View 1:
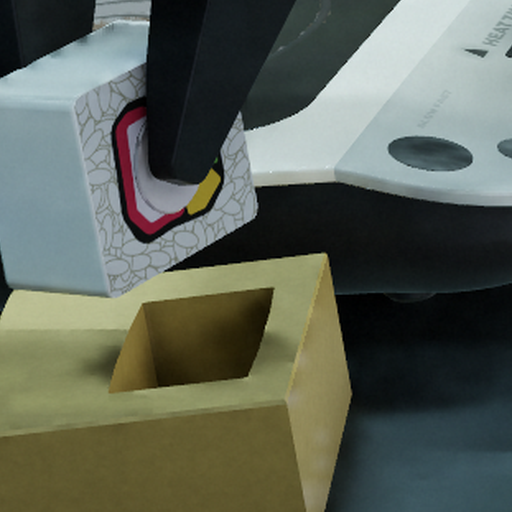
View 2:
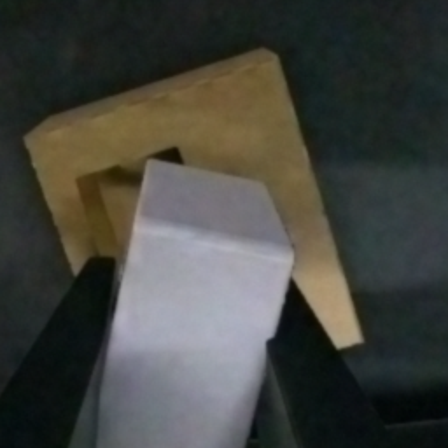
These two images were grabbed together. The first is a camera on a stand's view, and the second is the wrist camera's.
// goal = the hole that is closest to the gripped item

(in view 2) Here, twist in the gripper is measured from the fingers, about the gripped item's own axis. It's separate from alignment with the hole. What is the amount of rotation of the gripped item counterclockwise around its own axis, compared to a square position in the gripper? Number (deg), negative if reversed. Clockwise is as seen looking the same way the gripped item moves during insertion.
-12
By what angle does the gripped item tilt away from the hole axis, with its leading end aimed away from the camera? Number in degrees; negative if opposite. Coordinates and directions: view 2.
-1
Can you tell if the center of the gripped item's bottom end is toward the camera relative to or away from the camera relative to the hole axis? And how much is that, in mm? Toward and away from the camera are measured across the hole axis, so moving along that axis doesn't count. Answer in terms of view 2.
3.1 mm toward
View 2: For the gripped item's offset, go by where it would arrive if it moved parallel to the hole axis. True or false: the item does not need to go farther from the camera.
False
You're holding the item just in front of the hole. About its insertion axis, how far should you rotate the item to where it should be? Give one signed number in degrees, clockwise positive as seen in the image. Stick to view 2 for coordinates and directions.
-30°
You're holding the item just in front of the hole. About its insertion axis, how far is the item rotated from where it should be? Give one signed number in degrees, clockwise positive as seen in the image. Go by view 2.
+30°
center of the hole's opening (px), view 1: (193, 338)
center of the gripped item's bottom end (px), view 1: (135, 254)
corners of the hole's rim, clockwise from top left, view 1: (139, 302), (277, 286), (250, 377), (104, 394)
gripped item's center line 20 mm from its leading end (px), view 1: (110, 127)
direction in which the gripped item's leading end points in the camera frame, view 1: [0.18, 0.94, 0.30]
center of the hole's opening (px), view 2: (156, 249)
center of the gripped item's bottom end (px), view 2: (183, 266)
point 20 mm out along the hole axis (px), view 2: (149, 295)
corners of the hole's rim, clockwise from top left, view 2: (72, 179), (179, 145), (237, 317), (133, 348)
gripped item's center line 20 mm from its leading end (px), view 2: (184, 326)
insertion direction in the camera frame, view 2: [0.00, -0.16, 0.99]
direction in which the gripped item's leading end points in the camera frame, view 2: [-0.01, -0.17, 0.99]
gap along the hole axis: 14.7 mm
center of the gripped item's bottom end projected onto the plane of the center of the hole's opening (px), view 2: (184, 236)
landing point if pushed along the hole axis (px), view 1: (152, 345)
